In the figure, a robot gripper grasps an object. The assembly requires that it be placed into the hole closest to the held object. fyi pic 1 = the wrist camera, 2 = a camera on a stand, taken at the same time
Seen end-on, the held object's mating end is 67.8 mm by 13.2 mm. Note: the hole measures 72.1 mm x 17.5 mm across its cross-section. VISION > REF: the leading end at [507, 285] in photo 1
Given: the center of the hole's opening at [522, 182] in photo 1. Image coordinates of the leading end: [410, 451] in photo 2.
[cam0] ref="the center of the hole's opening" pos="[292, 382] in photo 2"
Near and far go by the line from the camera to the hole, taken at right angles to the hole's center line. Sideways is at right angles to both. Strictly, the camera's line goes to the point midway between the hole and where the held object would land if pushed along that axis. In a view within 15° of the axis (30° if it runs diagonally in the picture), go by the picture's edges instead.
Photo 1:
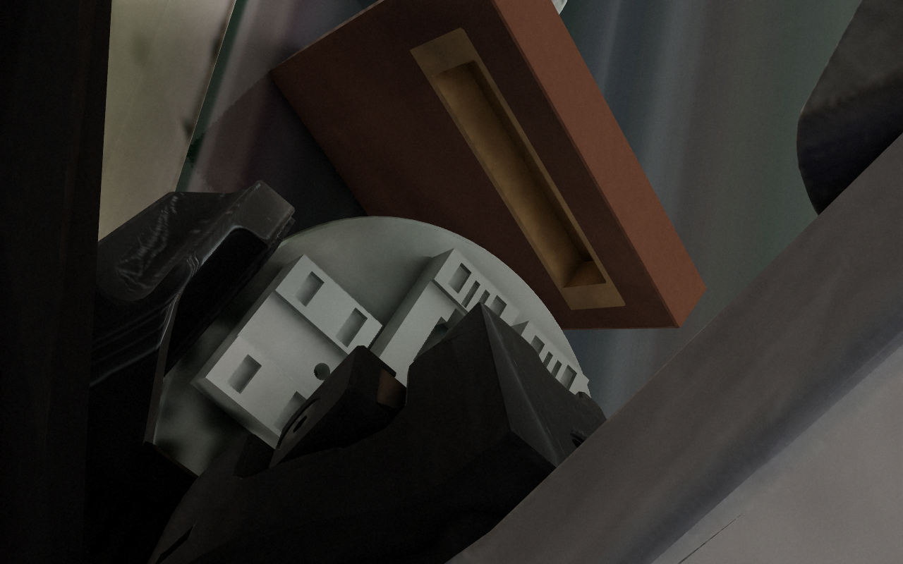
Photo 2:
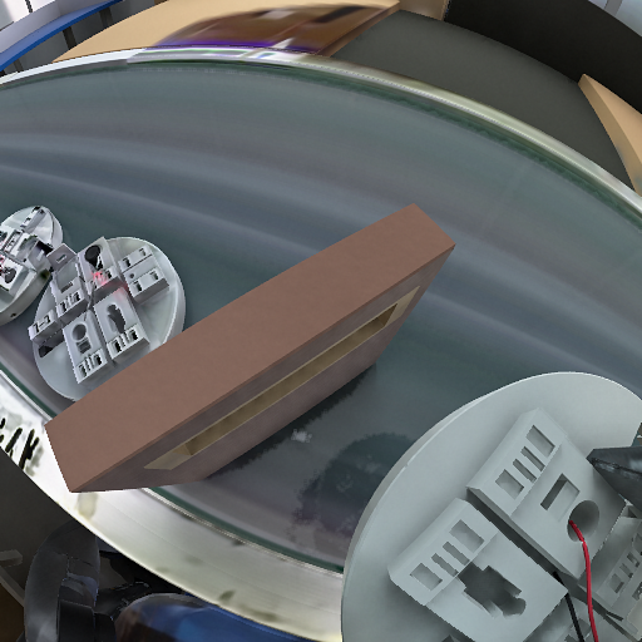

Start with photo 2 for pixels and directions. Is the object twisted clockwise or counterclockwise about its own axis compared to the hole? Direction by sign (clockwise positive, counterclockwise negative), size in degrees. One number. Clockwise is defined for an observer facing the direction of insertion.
-8
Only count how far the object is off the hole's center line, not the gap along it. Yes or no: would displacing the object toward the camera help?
No
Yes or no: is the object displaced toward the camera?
Yes
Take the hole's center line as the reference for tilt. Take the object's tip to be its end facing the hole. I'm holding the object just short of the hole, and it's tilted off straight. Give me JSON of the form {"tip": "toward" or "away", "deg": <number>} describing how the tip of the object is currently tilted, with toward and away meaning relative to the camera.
{"tip": "away", "deg": 4}
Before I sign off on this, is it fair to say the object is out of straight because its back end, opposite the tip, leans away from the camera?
No
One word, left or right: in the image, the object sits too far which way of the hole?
right
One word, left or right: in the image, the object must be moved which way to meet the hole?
left
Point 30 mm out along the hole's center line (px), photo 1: [456, 250]
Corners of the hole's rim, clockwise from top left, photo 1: [431, 76], [473, 57], [608, 284], [562, 287]
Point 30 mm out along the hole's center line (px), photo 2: [359, 473]
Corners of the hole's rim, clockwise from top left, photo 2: [169, 453], [399, 301], [384, 326], [191, 455]
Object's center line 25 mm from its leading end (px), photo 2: [483, 517]
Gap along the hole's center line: 32 mm
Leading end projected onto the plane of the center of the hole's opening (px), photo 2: [328, 345]
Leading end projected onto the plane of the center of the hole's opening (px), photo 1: [575, 208]
